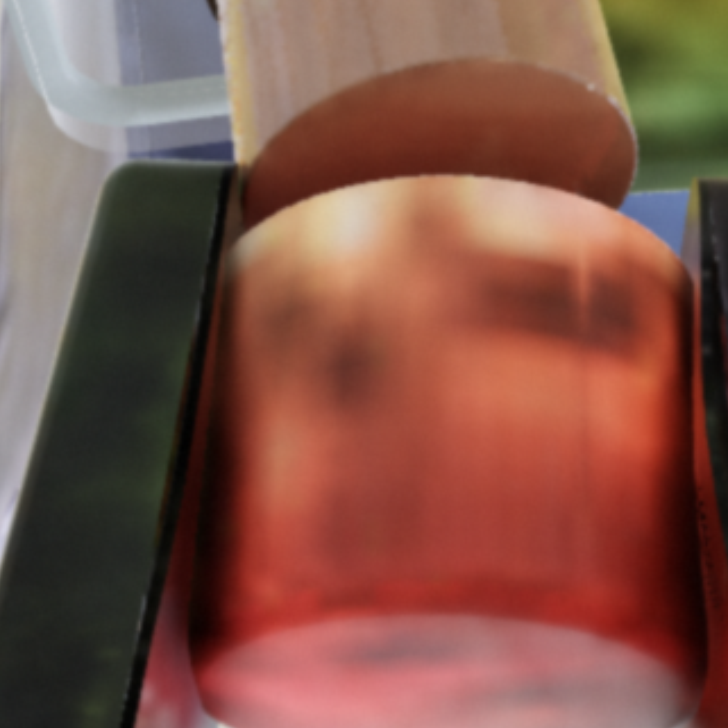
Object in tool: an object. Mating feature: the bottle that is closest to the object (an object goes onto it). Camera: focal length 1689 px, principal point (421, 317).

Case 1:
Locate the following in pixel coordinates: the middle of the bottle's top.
(442, 194)

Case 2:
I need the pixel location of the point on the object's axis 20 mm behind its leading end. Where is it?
(444, 684)

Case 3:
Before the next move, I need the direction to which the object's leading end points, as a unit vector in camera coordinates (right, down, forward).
[0.03, -0.86, 0.51]

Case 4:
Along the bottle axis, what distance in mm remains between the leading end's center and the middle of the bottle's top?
5.6 mm

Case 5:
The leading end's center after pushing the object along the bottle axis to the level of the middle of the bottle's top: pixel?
(436, 230)

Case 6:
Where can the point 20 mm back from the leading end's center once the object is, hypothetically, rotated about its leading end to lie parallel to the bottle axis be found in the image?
(521, 676)

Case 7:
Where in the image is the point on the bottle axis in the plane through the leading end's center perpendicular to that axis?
(459, 282)

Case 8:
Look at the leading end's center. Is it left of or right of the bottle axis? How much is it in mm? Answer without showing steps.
left, 0.7 mm

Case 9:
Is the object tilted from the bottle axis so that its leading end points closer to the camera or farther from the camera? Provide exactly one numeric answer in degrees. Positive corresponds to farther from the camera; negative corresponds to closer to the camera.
-0.3

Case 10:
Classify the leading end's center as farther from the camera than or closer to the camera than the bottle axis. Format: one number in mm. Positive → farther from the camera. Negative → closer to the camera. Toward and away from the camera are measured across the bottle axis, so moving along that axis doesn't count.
3.2

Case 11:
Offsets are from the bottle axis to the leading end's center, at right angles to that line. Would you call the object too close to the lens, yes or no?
No

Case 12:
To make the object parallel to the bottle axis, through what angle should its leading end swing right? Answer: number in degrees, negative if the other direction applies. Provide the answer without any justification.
-10.4

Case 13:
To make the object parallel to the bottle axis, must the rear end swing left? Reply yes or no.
no

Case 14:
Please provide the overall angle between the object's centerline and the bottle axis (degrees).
10.4 deg
